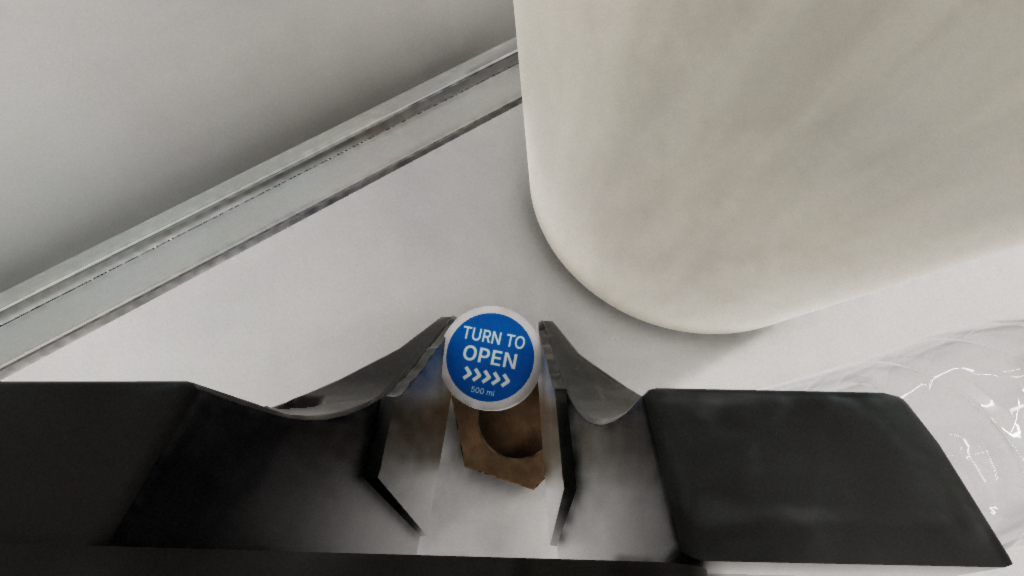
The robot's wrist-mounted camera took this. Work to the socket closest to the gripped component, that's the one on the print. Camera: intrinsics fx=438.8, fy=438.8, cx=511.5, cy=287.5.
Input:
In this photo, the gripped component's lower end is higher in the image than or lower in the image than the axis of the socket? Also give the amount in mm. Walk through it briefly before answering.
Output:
Lower end at (494, 362), socket at (516, 415)
Gap along the axis ≈ 34.2 mm
Pushed straight in, it lands at (499, 375)
Its miss has a component of 40.0 px up in the image
Scale that way ≈ 2.64 px/mm
Offset = 40.0 / 2.64 = 15.2 mm
Answer: higher, 15.2 mm
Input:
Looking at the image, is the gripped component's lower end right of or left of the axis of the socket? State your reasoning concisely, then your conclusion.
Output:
Lower end at (494, 362), socket at (516, 415)
Gap along the axis ≈ 34.2 mm
Pushed straight in, it lands at (499, 375)
Its miss has a component of 16.9 px left
Scale that way ≈ 2.57 px/mm
Offset = 16.9 / 2.57 = 6.6 mm
Answer: left
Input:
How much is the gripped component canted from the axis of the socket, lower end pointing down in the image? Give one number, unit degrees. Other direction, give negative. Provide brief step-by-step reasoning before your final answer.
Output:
Lower end at (494, 362)
10 mm back along its center line: (492, 359)
If it were straight, that would be at (492, 357)
The difference has a component of 1.9 px down in the image
At about 3.34 px/mm, that's 1.9 / 3.34 = 0.6 mm
Its back end leans asin(0.6 / 10) = 3° that way, so its lower end points up in the image
Answer: -3
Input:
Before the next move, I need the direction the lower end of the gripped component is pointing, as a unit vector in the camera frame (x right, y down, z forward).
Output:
[0.03, 0.26, 0.96]
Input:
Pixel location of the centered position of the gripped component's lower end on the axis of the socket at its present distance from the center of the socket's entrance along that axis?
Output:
(514, 411)
